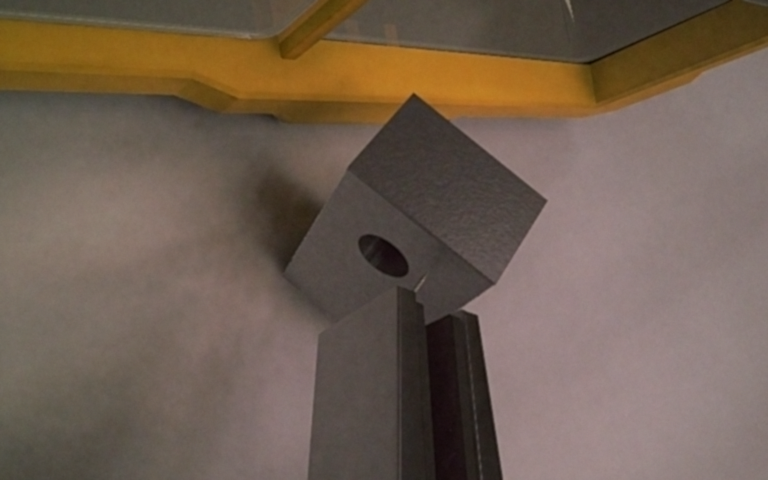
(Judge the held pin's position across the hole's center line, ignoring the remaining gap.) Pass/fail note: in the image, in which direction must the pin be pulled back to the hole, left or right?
Left
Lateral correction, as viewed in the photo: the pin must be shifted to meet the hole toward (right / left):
Left
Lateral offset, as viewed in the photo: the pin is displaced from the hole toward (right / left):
Right
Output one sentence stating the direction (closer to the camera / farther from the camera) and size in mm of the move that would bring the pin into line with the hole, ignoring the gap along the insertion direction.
Move it 6.8 mm farther from the camera.
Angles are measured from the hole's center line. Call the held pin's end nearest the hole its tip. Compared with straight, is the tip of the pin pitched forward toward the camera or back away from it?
The tip is pitched forward toward the camera.
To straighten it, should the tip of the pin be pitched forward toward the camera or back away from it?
The tip should be pitched back away from the camera.
